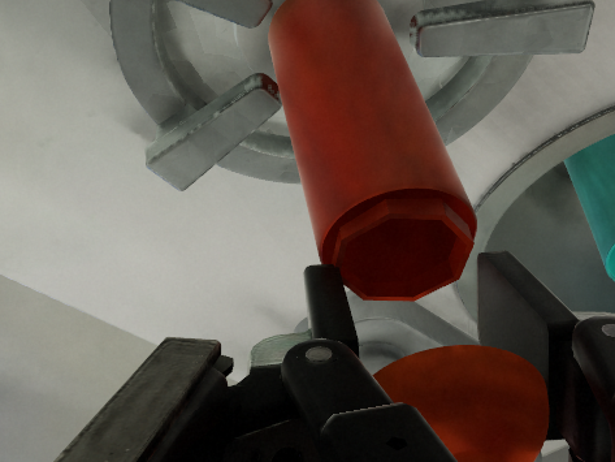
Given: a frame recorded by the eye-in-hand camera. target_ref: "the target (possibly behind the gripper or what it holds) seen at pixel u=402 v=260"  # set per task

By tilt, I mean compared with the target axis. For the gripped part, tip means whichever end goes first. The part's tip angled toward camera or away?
away

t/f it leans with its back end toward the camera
true

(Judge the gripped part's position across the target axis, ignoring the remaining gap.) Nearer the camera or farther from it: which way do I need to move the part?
Nearer the camera.

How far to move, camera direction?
2.9 mm toward the camera.

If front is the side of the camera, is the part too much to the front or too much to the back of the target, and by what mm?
Too much to the back, 2.9 mm.

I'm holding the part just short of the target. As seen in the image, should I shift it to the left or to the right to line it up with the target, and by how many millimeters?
To the left, 1.1 mm

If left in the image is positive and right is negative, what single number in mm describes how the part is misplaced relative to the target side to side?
-1.1 mm
